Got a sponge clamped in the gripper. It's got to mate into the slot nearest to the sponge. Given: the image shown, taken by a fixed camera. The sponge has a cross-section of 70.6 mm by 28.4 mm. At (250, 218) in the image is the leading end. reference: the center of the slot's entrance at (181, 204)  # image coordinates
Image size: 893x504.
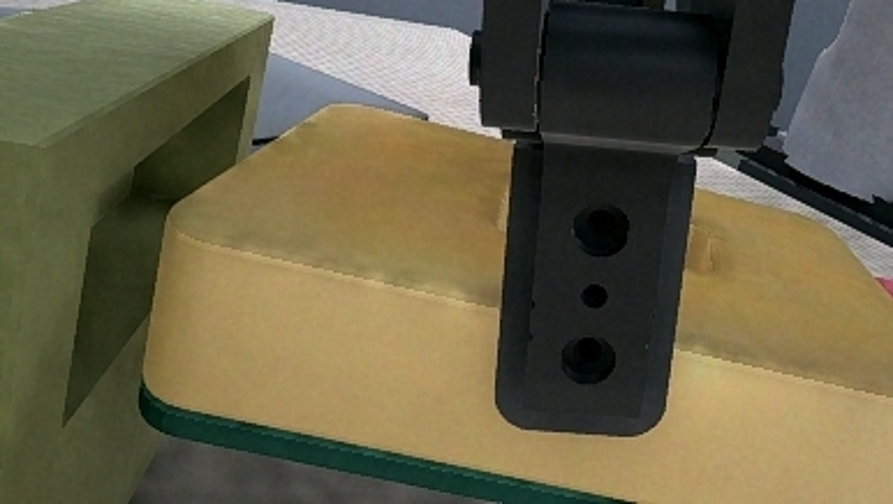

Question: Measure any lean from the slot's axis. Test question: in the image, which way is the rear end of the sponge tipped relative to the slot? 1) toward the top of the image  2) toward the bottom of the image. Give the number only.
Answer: 2
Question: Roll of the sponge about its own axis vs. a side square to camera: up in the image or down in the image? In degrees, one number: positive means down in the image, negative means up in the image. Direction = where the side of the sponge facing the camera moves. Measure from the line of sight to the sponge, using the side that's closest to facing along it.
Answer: 27
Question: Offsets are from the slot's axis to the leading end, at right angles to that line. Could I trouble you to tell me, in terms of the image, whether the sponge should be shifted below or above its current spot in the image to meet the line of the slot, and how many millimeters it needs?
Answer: Above, 1 mm
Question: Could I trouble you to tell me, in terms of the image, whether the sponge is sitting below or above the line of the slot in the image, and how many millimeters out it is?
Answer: Below, 1 mm
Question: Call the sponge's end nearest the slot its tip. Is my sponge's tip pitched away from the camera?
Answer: Yes.
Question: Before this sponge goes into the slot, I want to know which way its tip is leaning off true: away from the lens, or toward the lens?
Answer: Away from the lens
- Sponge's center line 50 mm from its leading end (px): (535, 283)
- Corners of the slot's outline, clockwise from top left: (95, 197), (251, 72), (227, 207), (60, 431)
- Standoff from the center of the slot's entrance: 11 mm
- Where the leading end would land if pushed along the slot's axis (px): (182, 208)
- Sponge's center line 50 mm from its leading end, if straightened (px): (534, 259)
